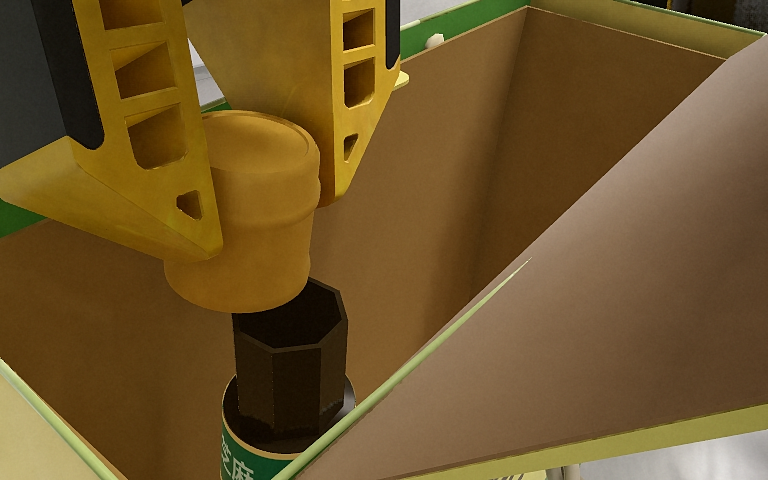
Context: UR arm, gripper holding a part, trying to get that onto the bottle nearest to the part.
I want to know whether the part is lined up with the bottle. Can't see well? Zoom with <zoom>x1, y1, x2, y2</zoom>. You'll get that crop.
<zoom>90, 150, 420, 480</zoom>
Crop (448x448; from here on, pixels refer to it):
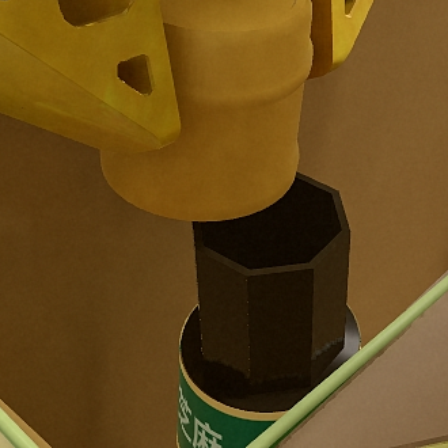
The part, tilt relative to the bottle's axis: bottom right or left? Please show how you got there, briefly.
Bottom at (201, 159)
30 mm back along its center line: (210, 7)
If it were straight, that would be at (191, 10)
The difference has a component of 18.8 px right
At about 6.46 px/mm, that's 18.8 / 6.46 = 2.9 mm
Its tail end leans asin(2.9 / 30) = 6° that way, so its bottom points left
So: left
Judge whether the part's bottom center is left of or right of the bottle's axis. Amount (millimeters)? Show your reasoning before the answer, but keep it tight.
Bottom at (201, 159), bottle at (270, 218)
Gap along the axis ≈ 6.1 mm
Pushed straight on, it lands at (202, 186)
Its miss has a component of 66.4 px left
Scale that way ≈ 5.75 px/mm
Offset = 66.4 / 5.75 = 11.5 mm
So: left, 11.5 mm
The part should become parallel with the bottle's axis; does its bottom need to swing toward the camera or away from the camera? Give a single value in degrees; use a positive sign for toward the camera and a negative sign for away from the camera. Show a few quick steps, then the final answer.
If it were straight, the part would be seen about 52° from end-on
It's seen about 54° from end-on
Its tail end leans 54 - 52 = 2° away from the camera, so its bottom points toward the camera
So: -2
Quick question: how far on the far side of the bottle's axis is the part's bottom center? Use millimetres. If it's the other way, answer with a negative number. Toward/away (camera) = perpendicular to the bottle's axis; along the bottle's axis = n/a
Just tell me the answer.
9.6
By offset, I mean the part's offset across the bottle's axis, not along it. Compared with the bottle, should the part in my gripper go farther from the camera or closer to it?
It should go closer to the camera.
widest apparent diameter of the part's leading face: 196 px
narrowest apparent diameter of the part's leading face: 114 px
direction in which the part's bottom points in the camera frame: [-0.16, 0.83, 0.54]
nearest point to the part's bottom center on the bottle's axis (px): (270, 191)
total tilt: 6°
